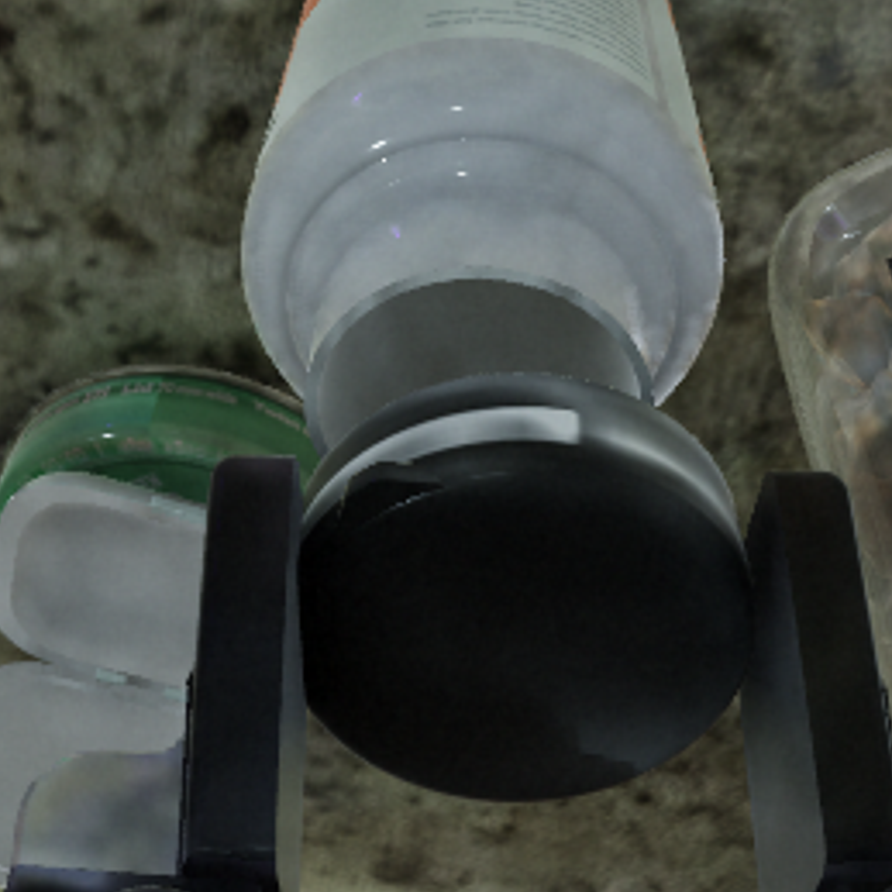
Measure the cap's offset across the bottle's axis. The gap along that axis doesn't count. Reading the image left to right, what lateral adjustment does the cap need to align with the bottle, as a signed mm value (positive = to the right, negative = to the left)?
-3 mm
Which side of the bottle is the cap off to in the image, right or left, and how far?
Right, 3 mm
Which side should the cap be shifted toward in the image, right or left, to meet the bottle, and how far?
Left, 3 mm
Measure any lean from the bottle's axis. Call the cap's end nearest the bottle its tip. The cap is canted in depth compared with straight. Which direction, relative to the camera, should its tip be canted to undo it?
Toward the camera
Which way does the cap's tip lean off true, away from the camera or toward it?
Away
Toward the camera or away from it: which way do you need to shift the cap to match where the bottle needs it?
Toward
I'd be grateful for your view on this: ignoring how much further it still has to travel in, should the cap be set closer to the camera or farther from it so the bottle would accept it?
closer
